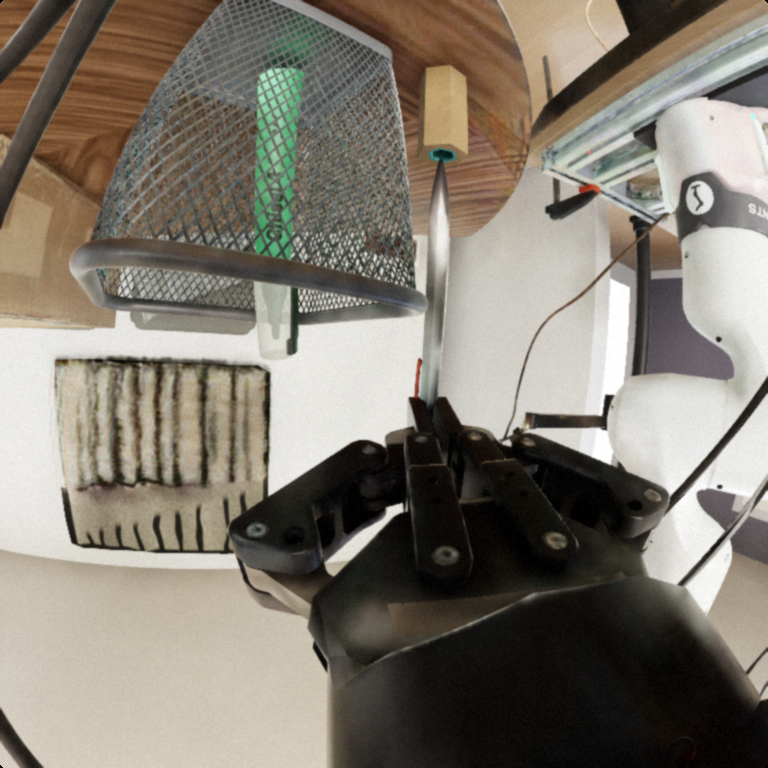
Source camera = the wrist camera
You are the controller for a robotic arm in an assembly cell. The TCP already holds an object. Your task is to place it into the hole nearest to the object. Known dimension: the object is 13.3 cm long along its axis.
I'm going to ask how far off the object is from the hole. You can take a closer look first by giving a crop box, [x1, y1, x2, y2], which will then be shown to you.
[390, 120, 490, 220]
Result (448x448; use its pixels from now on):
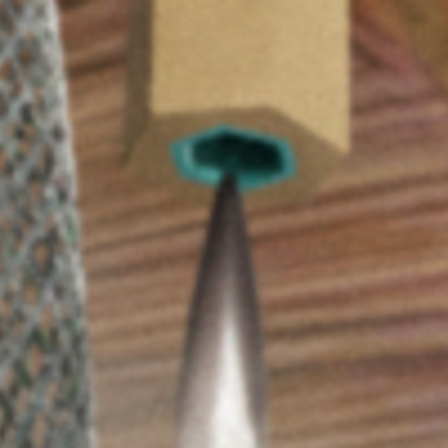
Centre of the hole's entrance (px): (233, 159)
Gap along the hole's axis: 0.17 cm
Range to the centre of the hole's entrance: 15.5 cm

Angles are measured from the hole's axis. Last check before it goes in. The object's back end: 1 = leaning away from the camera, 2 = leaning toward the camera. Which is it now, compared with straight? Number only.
1
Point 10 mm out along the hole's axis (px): (231, 255)
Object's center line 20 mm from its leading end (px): (222, 393)
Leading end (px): (228, 176)
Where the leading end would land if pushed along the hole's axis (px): (229, 160)

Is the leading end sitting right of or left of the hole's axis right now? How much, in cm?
Left, 0.04 cm
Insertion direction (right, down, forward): [0.06, -0.99, -0.08]
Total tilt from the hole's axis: 19°
